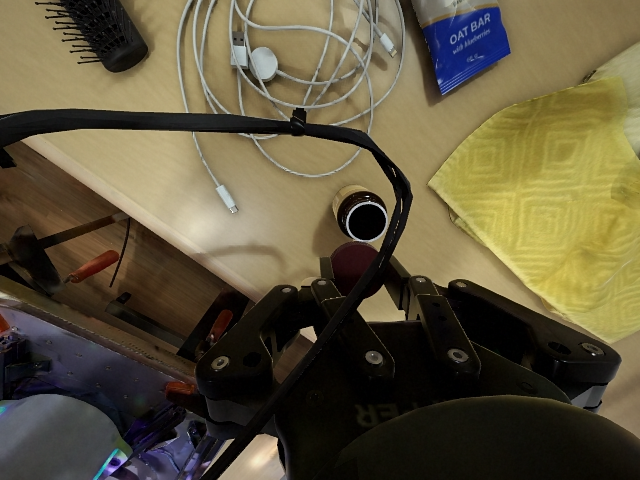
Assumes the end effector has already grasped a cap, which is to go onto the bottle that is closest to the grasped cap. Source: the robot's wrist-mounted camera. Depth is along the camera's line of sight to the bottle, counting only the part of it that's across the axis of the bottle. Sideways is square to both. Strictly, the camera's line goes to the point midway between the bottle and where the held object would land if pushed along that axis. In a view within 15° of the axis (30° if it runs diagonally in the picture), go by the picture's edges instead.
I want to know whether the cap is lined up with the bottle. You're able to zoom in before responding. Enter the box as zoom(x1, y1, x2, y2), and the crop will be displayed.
zoom(290, 200, 430, 340)
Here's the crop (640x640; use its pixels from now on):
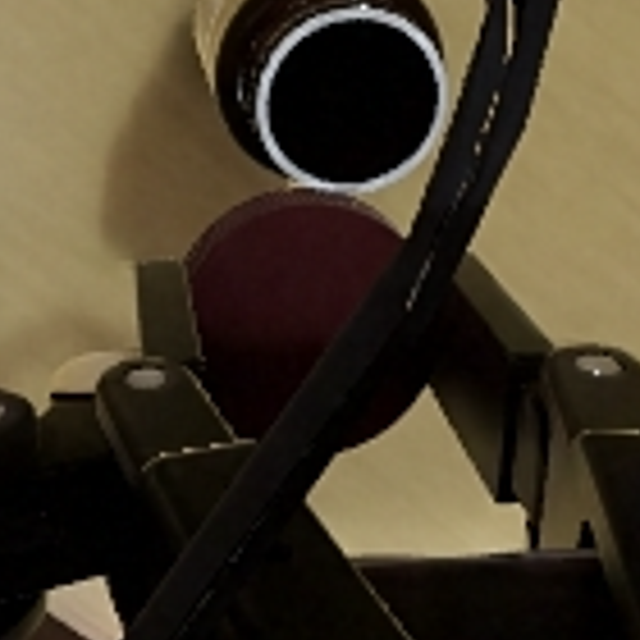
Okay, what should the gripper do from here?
Tilt the cap's rear end 4° left and 6° farther from the camera, pivoting on its leading end. Shift the cap 24.8 mm right and 15.0 mm closer to the camera. Then guide it straight on.
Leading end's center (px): (298, 312)
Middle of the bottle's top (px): (352, 104)
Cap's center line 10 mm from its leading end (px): (310, 334)
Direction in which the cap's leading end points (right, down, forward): [-0.03, -0.21, 0.98]
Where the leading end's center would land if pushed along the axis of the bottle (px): (269, 233)
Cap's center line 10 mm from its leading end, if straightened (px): (309, 341)
